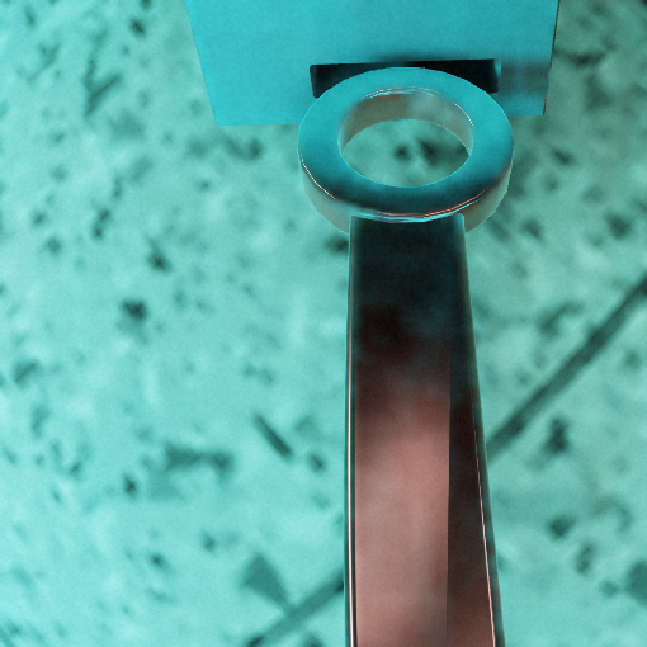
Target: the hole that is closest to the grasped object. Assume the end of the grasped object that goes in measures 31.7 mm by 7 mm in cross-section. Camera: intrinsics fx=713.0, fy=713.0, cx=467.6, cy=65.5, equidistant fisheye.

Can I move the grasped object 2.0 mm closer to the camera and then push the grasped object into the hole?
Not yet. That move goes the wrong way. Move the grasped object 2.0 mm farther from the camera. Then push it straight in.
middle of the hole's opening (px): (405, 79)
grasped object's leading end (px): (404, 81)
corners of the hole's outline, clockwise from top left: (308, 64), (501, 58), (499, 93), (313, 99)
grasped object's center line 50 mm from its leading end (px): (410, 355)
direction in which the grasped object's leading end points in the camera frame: [-0.08, -0.63, 0.77]
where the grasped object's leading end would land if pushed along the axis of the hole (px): (404, 70)
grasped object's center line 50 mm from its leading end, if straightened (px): (417, 356)
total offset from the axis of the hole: 2.0 mm
